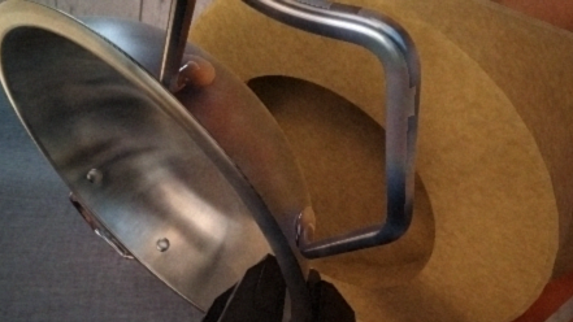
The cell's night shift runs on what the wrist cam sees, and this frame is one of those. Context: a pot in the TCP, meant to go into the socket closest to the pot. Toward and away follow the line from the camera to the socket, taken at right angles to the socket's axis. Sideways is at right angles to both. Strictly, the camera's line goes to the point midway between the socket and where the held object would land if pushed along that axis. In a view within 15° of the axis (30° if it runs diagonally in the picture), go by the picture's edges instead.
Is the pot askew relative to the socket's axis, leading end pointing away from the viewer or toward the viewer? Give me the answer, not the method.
Away
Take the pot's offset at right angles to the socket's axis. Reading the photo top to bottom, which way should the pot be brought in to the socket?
Toward the bottom
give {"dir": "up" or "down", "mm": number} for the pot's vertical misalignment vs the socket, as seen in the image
{"dir": "up", "mm": 29.5}
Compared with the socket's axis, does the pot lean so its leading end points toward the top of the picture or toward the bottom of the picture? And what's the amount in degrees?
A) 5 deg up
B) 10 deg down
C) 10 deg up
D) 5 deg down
A
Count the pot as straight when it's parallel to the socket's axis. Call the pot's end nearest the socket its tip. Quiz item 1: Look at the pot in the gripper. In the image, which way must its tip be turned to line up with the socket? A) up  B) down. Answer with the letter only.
B
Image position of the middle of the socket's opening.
(303, 193)
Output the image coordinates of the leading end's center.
(214, 145)
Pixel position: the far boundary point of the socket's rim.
(254, 220)
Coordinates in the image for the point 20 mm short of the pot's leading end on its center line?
(165, 187)
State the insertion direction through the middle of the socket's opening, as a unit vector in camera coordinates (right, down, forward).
[0.67, -0.57, 0.47]
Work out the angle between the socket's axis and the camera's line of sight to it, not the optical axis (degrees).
55
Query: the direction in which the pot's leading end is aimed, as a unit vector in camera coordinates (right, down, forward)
[0.60, -0.62, 0.50]
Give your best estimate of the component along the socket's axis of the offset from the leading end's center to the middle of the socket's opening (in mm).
16.5
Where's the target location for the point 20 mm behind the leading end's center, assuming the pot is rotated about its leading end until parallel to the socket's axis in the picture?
(161, 183)
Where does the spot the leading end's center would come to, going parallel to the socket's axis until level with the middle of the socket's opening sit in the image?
(250, 119)
